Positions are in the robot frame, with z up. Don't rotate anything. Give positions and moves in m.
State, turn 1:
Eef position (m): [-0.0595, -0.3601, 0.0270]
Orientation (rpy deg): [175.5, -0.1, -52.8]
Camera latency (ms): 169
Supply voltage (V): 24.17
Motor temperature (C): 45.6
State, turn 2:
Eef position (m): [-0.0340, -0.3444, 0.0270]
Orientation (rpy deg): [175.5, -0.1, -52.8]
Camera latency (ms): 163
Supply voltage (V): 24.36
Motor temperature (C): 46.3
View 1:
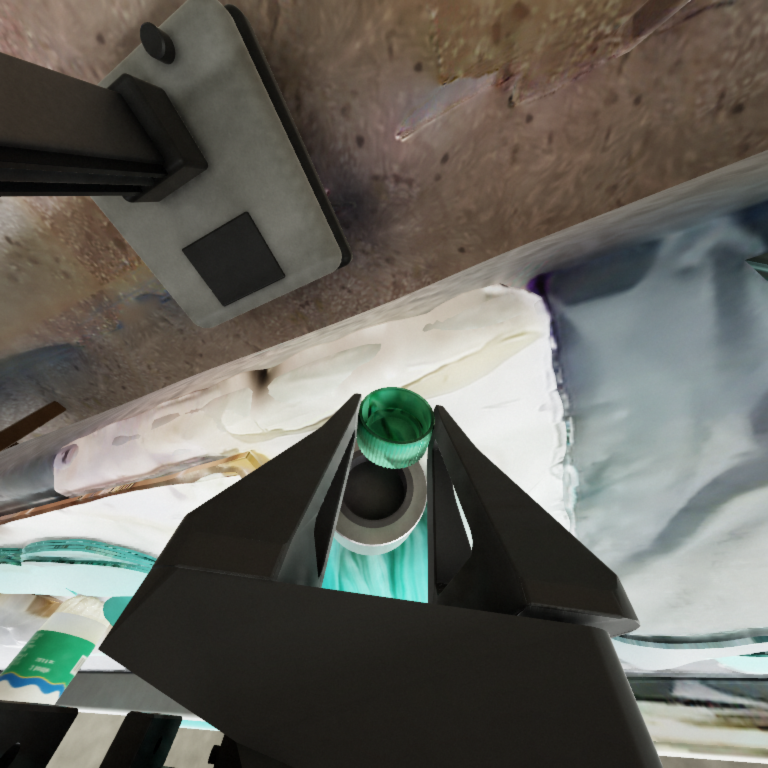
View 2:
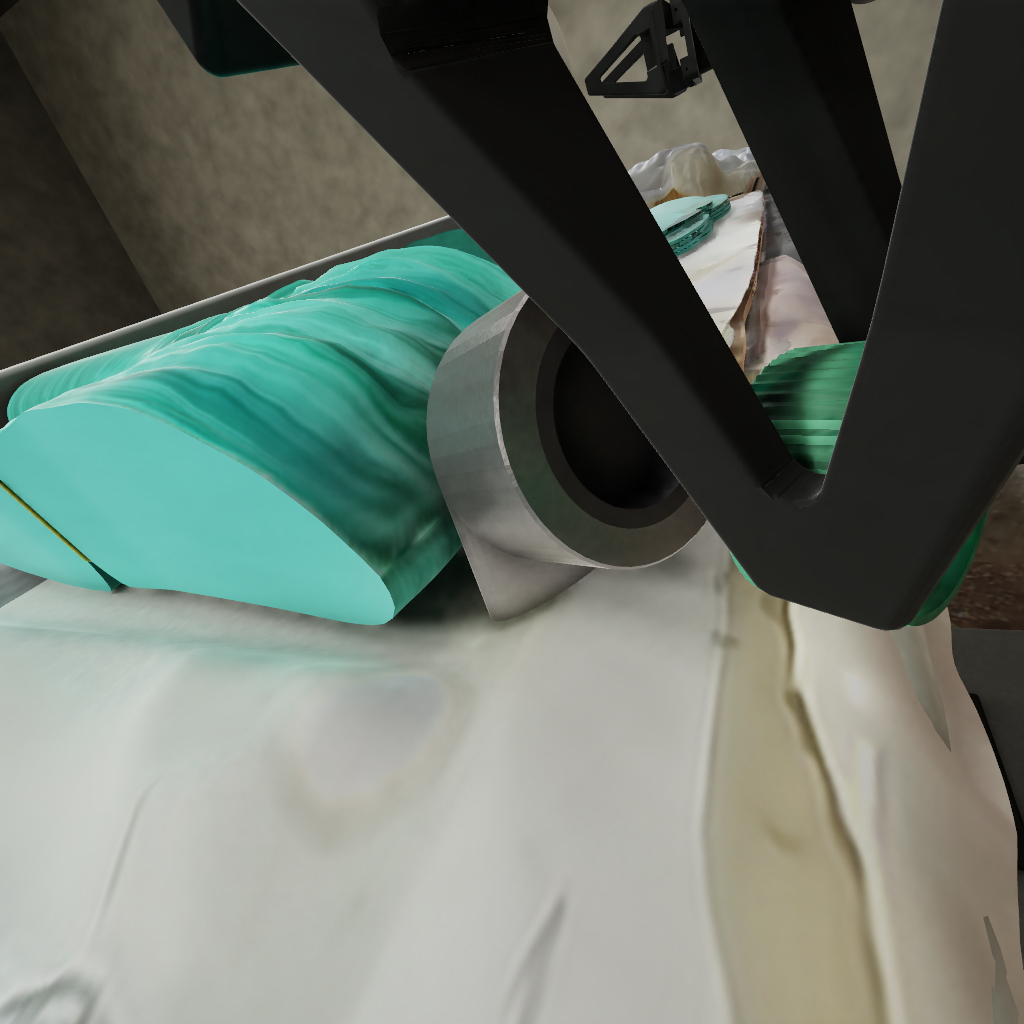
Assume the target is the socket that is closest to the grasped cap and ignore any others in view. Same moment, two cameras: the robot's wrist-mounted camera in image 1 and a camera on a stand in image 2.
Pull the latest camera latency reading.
163 ms

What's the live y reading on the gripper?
-0.3444

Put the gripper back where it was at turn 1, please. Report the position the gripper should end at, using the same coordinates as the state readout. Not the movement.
[-0.0595, -0.3601, 0.0270]
